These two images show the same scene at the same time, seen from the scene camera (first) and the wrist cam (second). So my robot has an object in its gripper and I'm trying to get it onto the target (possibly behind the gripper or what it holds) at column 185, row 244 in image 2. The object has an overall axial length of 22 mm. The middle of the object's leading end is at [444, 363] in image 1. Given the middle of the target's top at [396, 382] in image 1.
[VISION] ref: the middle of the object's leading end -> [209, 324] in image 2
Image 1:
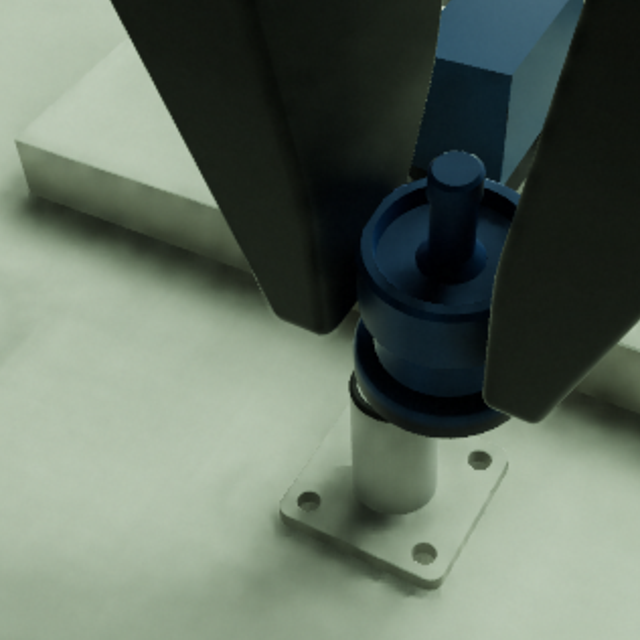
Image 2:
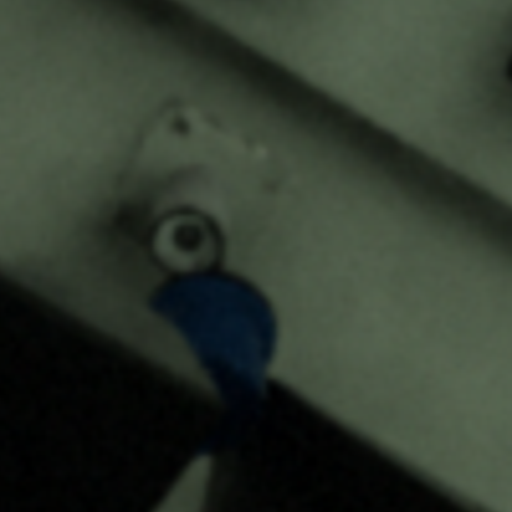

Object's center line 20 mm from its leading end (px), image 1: [454, 191]
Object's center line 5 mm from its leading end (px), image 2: [204, 350]
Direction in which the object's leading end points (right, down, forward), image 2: [0.09, -0.28, 0.96]
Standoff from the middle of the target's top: 0.0086 m
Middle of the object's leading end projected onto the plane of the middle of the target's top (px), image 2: [215, 292]
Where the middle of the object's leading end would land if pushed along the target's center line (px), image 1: [440, 430]

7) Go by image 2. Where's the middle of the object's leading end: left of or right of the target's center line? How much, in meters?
Right, 0.0042 m

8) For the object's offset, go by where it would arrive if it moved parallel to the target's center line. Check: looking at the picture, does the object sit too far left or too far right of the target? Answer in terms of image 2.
Too far right

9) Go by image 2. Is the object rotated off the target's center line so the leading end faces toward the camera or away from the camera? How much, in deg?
Toward, 7.9°

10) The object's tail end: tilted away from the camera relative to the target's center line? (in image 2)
Yes

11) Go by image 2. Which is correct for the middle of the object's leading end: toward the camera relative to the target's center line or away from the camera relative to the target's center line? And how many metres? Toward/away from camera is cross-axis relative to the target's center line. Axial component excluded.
Away, 0.0050 m

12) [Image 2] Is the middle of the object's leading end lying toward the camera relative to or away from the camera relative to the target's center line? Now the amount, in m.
Away, 0.0050 m

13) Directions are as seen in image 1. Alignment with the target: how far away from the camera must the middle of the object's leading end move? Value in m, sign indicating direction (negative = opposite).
0.0052

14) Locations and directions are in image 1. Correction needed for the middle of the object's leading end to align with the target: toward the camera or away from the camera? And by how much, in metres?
Away, 0.0052 m

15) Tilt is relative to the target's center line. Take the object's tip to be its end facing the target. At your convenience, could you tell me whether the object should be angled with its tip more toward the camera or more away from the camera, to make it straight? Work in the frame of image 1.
Toward
